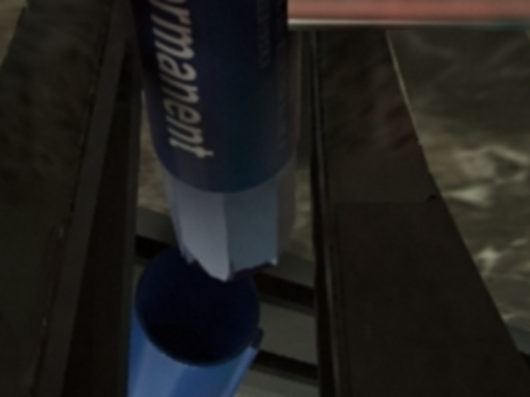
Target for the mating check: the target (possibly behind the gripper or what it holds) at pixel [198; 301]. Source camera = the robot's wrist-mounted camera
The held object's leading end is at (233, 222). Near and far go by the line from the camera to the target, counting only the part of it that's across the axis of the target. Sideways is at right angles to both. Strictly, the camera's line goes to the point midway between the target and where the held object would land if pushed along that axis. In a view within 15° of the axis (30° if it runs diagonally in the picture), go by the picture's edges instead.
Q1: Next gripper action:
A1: Swing the held object's tail end 12.0 degrees right and 8.1 degrees away from the camera, pivoting on its leading end. Shift the held object 3.4 mm toward the camera. Then push it straight in.
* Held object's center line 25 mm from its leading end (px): (226, 135)
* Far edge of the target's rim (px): (219, 251)
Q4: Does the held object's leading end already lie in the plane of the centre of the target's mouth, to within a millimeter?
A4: No
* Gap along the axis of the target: 20.1 mm
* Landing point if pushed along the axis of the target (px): (207, 284)
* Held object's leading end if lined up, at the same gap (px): (223, 240)
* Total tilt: 14.5 degrees
